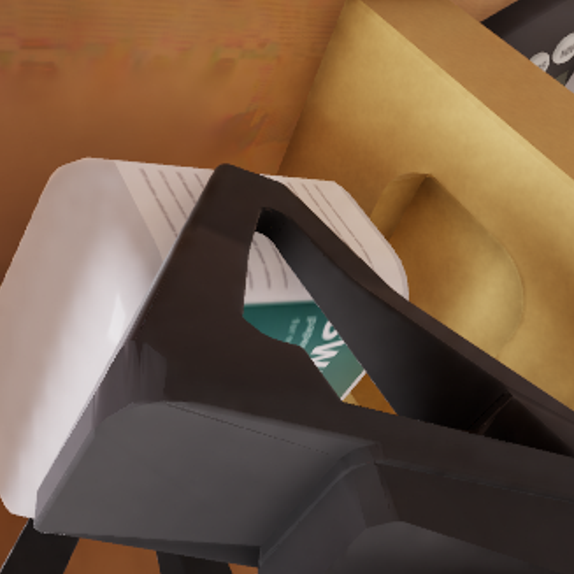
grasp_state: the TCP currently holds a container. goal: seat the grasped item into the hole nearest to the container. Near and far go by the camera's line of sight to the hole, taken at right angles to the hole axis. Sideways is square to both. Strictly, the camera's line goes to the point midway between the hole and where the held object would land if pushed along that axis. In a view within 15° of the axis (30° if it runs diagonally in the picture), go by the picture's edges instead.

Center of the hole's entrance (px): (405, 315)
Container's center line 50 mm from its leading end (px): (94, 337)
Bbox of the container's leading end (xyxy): [212, 180, 407, 459]
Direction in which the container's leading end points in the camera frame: [0.77, 0.09, 0.63]
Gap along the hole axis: 21 mm
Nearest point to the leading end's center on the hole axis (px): (336, 339)
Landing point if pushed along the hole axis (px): (363, 301)
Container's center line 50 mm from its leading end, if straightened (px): (84, 386)
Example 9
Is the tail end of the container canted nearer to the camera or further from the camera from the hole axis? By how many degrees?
Nearer, 10°
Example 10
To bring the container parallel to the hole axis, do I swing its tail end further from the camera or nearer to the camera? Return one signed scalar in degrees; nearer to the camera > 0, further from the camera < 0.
-10
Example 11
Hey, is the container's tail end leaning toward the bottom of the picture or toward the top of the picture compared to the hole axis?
Up
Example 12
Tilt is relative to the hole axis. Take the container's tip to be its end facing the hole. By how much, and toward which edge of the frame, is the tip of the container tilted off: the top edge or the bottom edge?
9° toward the bottom edge
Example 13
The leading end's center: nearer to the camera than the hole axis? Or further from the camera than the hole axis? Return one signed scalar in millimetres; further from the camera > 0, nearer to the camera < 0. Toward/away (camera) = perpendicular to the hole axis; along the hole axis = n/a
12
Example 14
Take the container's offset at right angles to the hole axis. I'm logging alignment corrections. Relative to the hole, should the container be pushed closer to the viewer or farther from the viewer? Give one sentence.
It should be pushed closer to the viewer.
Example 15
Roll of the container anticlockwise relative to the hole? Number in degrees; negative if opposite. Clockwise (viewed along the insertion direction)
-1
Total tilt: 13°
